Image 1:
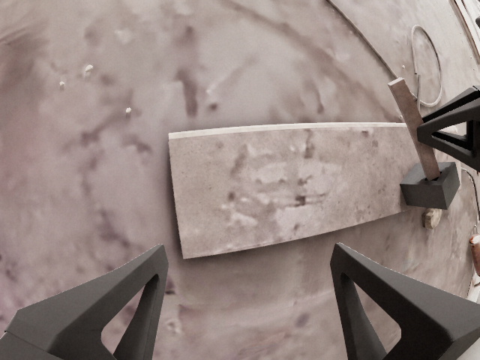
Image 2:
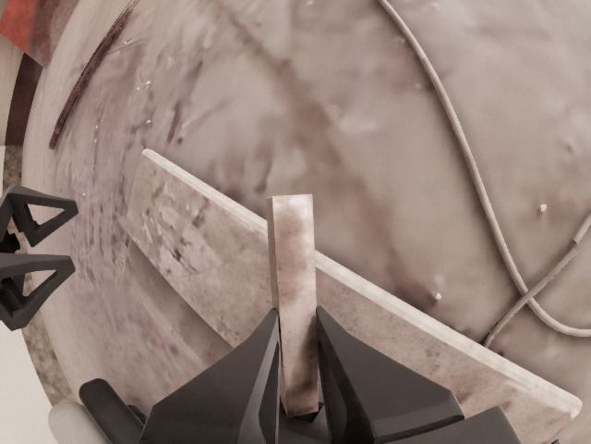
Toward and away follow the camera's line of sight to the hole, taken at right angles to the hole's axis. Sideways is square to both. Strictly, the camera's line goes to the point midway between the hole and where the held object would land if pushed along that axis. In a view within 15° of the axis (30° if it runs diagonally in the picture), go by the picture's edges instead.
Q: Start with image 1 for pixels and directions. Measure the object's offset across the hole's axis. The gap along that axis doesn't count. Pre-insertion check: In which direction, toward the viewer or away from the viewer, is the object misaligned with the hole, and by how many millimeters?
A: Toward the viewer, 2.1 mm
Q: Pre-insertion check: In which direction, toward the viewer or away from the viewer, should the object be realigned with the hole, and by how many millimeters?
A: Away from the viewer, 2.1 mm
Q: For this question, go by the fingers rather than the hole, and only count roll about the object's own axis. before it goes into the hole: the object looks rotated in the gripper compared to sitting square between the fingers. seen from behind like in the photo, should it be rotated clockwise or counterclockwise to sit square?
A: clockwise
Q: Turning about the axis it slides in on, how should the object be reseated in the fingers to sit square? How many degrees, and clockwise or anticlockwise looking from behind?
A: 15 degrees clockwise
